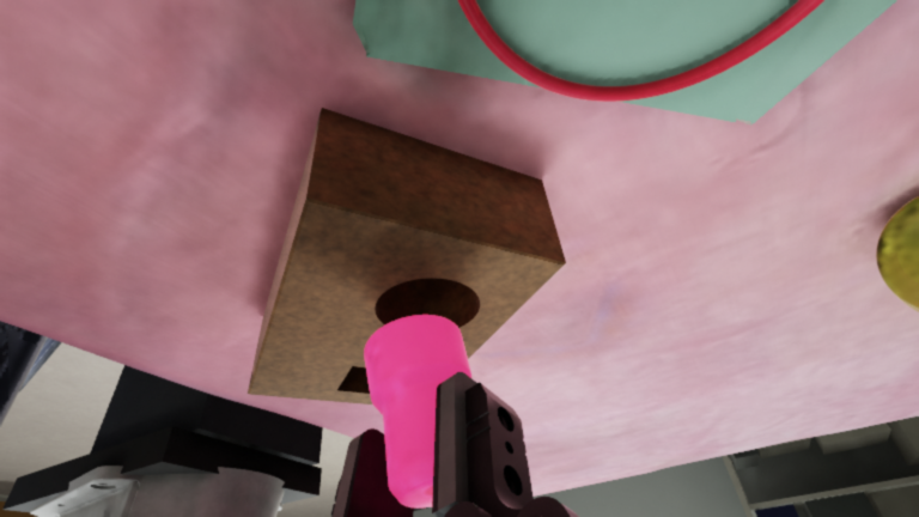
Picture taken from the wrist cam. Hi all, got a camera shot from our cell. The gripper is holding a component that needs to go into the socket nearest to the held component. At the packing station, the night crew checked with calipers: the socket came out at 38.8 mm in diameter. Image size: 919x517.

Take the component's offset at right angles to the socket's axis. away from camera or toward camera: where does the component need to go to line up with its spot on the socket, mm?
away from camera, 6.2 mm

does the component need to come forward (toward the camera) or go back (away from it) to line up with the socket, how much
back, 6.2 mm

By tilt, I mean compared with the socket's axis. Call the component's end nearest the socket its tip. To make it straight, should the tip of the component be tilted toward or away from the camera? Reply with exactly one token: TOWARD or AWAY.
TOWARD

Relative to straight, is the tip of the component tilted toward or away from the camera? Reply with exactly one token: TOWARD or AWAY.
AWAY

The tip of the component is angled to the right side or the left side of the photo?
It is angled to the left side.

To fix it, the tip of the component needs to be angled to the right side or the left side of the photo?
It needs to be angled to the right side.

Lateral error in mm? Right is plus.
-5.9 mm

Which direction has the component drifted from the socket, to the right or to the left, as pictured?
It has drifted to the left.

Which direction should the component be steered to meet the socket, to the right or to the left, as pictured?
It should be steered to the right.
